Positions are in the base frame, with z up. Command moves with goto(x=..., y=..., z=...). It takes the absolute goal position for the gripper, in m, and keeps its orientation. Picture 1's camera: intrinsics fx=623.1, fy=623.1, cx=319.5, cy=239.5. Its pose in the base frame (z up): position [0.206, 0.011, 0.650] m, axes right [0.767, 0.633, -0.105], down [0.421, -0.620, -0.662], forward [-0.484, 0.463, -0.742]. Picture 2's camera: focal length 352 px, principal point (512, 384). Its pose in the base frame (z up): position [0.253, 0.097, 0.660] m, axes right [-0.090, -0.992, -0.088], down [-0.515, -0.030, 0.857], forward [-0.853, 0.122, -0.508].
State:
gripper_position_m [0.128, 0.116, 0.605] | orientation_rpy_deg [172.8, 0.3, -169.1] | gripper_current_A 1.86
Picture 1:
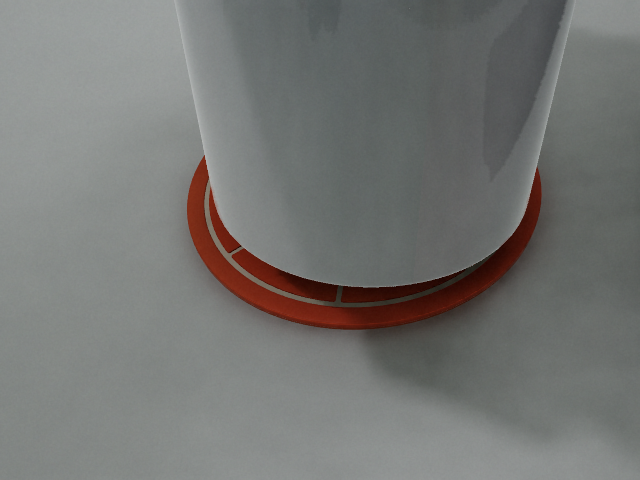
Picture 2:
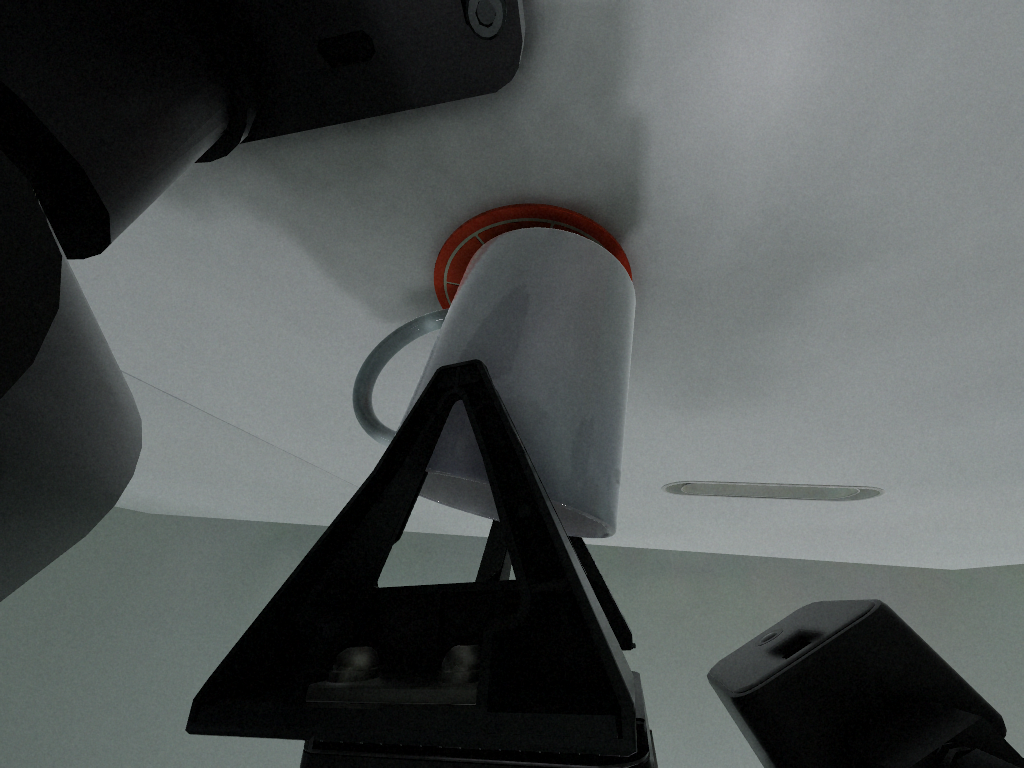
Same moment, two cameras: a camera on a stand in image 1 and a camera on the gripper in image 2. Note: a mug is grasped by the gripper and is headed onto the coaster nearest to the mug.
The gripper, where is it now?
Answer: [0.128, 0.116, 0.605]
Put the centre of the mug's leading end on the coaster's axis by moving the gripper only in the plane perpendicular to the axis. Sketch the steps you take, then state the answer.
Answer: Now at [0.128, 0.116, 0.605]
Move by [-0.011, 0.009, 0.000]
x: 0.128 - 0.011 = 0.117
y: 0.116 + 0.009 = 0.125
z: 0.605 + 0.000 = 0.605
Answer: goto(x=0.117, y=0.125, z=0.605)
